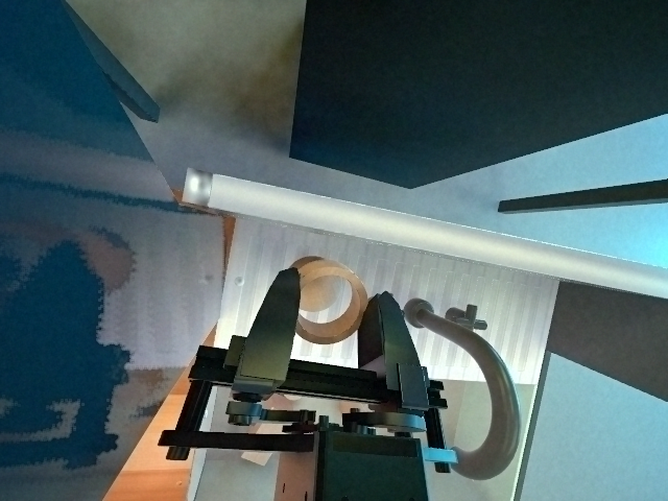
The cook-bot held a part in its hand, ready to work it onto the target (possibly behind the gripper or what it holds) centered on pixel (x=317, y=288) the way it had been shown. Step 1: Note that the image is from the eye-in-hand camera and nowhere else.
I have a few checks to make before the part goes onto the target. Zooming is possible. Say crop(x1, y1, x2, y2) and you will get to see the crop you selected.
crop(270, 230, 390, 350)
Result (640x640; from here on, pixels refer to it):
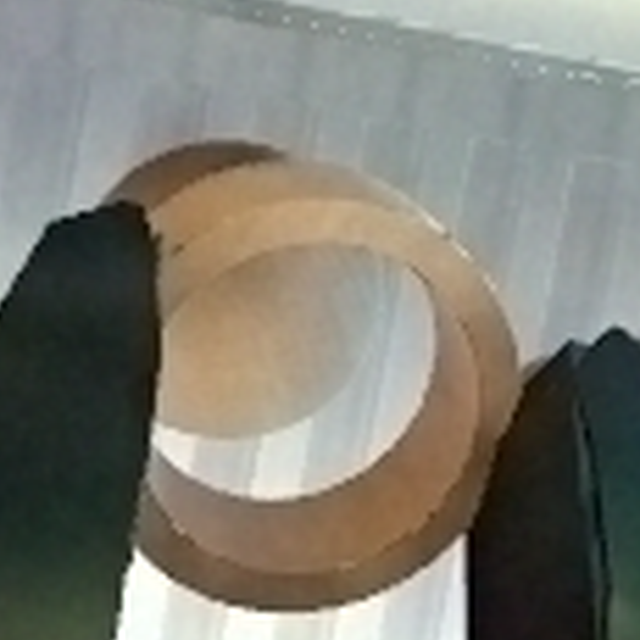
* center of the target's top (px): x=253, y=316
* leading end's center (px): x=283, y=352
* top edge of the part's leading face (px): x=287, y=158
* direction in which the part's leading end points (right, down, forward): [-0.20, -0.19, 0.96]
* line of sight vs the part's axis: 23 degrees
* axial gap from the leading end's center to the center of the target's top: 28.1 mm
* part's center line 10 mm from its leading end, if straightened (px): x=304, y=377
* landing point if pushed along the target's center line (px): x=237, y=297
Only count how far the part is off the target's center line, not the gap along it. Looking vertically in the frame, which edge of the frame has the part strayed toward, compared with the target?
The top edge
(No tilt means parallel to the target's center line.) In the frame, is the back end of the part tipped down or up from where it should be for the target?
down
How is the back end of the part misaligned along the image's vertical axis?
Tilted down
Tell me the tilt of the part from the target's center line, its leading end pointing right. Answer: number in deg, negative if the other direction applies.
2
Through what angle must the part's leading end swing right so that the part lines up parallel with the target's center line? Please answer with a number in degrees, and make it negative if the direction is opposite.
-2
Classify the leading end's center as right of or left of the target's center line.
left
